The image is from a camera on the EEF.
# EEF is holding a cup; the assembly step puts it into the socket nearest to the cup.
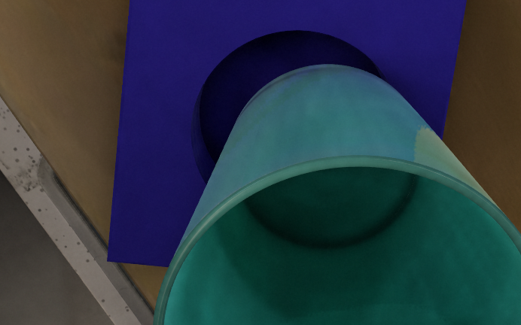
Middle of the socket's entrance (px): x=296, y=133
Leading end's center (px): x=326, y=158
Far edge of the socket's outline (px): x=316, y=230
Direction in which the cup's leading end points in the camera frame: [-0.04, -0.22, 0.97]
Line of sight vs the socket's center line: 15.3°
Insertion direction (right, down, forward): [-0.07, -0.19, 0.98]
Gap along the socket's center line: 8.0 mm
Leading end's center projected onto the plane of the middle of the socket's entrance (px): x=324, y=148
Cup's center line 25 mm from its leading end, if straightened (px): x=337, y=200
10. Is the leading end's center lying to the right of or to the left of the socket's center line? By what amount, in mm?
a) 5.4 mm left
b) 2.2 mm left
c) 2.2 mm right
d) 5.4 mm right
d
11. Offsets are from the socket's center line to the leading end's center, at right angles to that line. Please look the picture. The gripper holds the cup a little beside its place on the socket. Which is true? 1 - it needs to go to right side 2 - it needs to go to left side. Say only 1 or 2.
2
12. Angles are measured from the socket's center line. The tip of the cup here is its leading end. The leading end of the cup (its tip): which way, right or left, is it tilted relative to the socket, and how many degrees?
Right, 1.9°
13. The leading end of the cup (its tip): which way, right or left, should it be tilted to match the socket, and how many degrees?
Left, 1.9°
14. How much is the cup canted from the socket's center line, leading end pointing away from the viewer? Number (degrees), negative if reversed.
-1.3
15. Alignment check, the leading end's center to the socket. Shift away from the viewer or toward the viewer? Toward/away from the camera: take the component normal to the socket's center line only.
Toward
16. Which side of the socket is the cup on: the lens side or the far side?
the far side
